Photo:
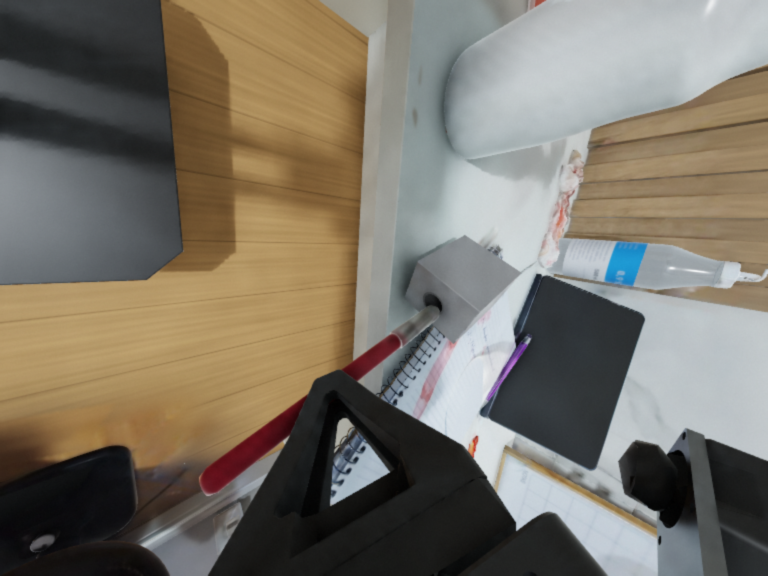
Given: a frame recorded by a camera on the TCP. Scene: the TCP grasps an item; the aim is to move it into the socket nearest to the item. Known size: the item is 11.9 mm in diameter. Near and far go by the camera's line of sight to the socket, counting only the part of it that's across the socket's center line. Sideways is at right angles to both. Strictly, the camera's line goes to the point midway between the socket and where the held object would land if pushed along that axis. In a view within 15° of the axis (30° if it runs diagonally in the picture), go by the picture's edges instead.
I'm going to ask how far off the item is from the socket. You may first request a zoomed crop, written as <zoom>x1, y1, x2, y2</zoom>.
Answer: <zoom>370, 250, 470, 350</zoom>
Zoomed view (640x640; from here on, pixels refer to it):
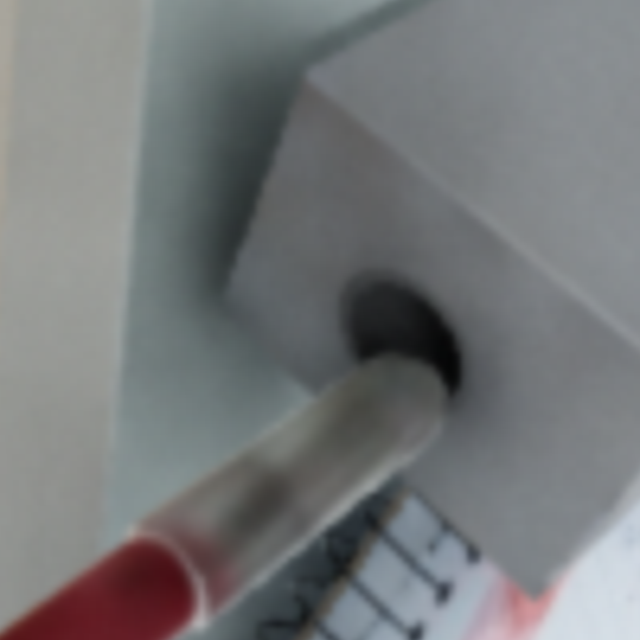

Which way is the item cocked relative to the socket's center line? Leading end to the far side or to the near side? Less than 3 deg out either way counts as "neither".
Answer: neither

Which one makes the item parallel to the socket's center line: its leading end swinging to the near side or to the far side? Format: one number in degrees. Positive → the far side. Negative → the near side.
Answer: 0

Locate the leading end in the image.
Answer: (425, 380)

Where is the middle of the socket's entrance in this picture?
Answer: (403, 343)

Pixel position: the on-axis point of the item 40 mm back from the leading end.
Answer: (173, 572)

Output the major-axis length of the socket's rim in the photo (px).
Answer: 142 px

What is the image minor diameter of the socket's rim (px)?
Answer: 90 px

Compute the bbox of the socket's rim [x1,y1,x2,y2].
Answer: [348, 281, 462, 405]

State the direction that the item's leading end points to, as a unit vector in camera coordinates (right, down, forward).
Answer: [0.74, -0.42, 0.53]

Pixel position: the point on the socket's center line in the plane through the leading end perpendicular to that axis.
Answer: (399, 346)
